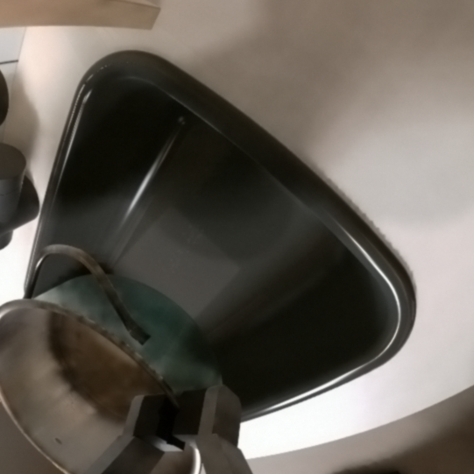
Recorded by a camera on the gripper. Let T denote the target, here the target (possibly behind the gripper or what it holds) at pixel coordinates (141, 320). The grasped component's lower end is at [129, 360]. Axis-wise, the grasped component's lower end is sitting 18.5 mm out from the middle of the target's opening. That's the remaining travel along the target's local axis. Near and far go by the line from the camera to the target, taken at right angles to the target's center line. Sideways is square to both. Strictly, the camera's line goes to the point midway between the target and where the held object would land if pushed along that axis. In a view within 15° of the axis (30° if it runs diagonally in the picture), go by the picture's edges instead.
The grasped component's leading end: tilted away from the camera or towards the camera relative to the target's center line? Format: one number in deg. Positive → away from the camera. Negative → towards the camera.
14
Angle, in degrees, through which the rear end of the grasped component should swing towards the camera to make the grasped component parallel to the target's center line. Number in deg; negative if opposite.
-14
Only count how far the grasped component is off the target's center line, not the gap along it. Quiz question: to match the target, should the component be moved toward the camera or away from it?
Toward it
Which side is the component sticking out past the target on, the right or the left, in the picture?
right
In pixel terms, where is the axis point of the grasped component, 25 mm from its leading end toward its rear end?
[105, 387]
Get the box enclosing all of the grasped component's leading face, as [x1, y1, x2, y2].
[61, 280, 214, 424]
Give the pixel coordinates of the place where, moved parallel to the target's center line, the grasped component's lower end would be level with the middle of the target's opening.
[148, 340]
